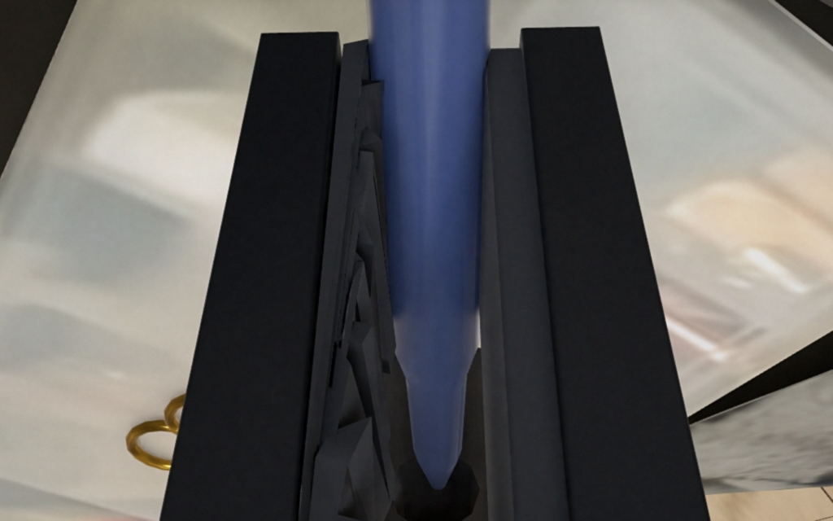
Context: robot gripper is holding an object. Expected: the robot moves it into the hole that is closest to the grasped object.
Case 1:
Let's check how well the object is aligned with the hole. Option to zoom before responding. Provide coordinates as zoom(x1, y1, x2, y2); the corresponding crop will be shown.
zoom(300, 231, 590, 521)
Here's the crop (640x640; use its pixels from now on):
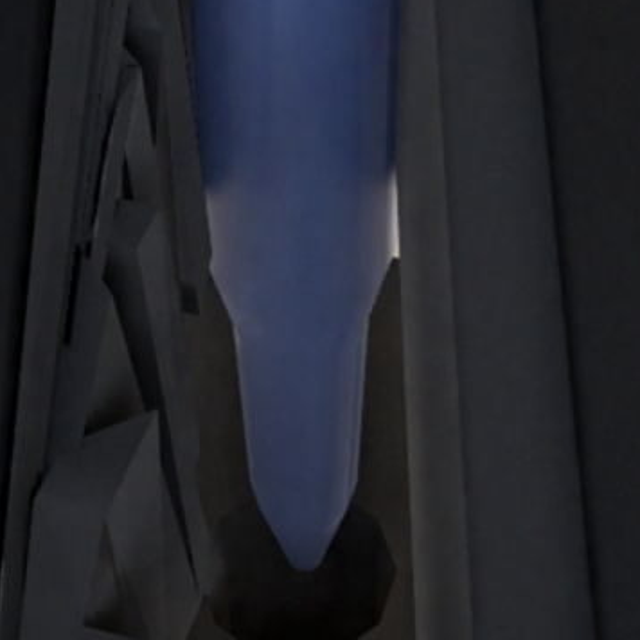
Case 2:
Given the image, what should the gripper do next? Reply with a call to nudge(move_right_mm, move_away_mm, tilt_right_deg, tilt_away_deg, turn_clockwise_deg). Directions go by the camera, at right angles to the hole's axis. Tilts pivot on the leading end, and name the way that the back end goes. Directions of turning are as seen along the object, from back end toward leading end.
nudge(-0.5, 0.2, -1, -5, 0)
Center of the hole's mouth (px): x=297, y=570
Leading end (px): x=305, y=556
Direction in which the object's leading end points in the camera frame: [0.03, 0.75, 0.66]
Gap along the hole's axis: 1.9 mm
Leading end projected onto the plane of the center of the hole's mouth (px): x=305, y=573
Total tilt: 5°
